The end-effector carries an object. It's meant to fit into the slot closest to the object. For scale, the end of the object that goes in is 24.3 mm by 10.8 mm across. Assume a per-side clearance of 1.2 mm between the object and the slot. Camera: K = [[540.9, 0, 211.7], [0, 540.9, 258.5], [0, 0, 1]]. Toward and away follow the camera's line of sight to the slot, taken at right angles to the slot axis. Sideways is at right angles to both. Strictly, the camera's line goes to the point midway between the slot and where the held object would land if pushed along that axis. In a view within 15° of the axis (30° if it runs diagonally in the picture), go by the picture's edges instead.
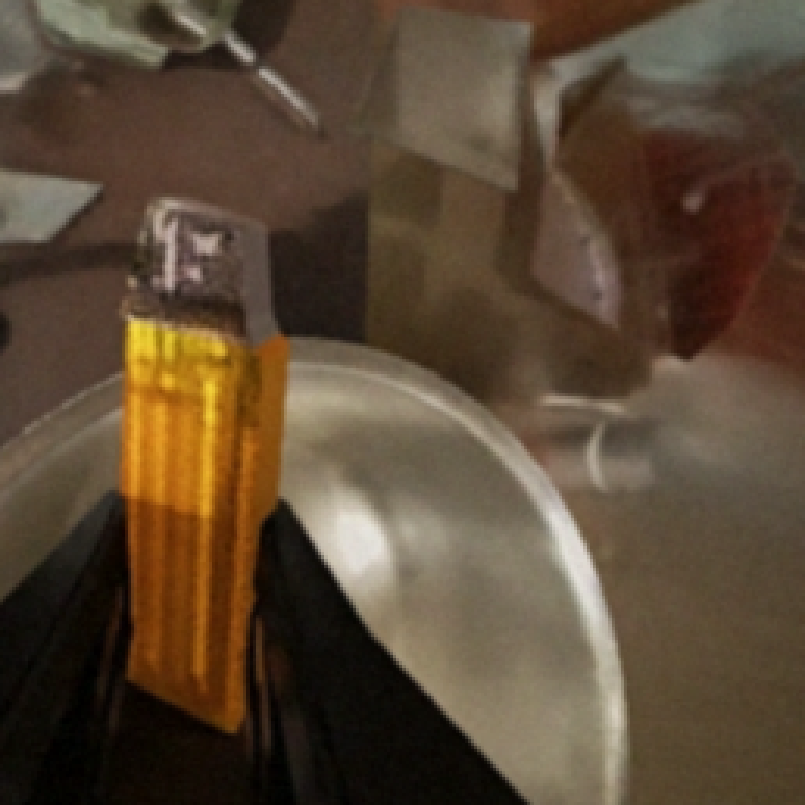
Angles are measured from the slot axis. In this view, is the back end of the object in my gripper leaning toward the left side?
Yes
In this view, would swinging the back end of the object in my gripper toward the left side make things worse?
Yes
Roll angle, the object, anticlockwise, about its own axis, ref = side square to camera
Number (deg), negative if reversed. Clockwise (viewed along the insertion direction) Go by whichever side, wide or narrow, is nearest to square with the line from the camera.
-25
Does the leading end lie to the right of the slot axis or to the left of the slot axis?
left
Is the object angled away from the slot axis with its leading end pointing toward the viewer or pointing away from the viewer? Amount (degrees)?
toward, 1°
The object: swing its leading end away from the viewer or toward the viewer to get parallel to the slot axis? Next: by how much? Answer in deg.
away, 1°
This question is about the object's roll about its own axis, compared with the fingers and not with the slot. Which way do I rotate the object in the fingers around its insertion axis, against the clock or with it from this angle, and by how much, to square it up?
Against the clock, 26°
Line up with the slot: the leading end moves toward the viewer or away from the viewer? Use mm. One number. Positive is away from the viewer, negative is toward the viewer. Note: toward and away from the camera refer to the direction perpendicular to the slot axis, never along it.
2
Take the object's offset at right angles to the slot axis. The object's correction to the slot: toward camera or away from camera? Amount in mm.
Away from camera, 2 mm.
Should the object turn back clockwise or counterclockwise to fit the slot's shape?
counterclockwise
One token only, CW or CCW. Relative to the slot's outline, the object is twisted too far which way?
CW
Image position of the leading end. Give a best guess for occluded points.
(184, 680)
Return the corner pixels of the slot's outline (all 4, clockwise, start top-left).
(126, 646), (261, 666), (275, 745), (121, 726)
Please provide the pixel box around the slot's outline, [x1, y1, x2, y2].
[121, 646, 275, 745]
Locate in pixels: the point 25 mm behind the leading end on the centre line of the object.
(196, 550)
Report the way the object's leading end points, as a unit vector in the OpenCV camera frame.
[-0.09, 0.98, 0.16]
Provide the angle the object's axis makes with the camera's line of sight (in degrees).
43°
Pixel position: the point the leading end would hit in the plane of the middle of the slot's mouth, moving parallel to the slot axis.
(179, 692)
